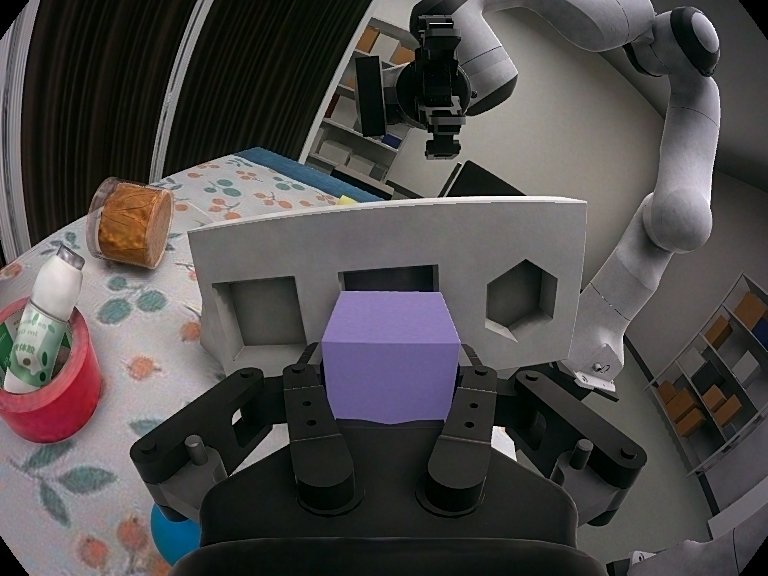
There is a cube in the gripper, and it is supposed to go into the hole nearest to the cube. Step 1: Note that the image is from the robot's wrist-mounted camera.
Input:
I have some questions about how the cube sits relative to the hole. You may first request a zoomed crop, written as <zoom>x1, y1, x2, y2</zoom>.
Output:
<zoom>260, 260, 480, 480</zoom>
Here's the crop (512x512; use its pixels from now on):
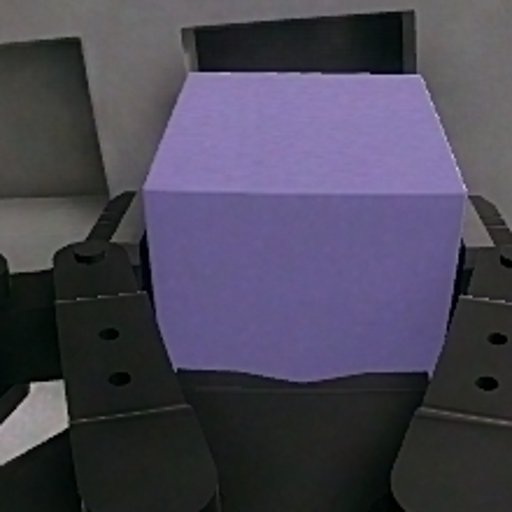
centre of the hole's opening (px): [305, 126]
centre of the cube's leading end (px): [303, 175]
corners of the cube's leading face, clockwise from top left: [188, 71], [421, 73], [404, 264], [199, 261]
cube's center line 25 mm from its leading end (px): [303, 236]
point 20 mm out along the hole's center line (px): [308, 167]
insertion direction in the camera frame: [-0.01, -0.33, 0.94]
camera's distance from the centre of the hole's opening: 16.6 cm
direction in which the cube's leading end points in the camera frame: [0.02, -0.35, 0.94]
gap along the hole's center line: 3.7 mm
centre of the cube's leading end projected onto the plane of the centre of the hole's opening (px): [303, 167]
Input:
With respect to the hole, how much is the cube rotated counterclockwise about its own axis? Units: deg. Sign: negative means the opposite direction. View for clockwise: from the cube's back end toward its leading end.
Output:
-5
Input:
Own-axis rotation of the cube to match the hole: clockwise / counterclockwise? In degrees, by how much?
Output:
counterclockwise, 5°
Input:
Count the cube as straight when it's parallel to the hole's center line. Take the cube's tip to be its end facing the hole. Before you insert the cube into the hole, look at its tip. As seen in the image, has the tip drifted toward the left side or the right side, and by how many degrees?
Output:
The right side, 2 degrees
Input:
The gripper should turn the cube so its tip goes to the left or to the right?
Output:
So the tip goes to the left.
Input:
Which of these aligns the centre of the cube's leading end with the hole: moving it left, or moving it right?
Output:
right
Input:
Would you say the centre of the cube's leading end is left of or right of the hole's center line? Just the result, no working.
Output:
left
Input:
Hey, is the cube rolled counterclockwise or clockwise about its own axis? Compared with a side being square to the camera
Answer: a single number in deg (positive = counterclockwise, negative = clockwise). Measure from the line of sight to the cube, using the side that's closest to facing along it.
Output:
-1
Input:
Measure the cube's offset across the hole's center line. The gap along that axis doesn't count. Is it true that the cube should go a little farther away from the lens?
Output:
No
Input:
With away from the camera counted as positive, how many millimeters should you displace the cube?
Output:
-10.5 mm
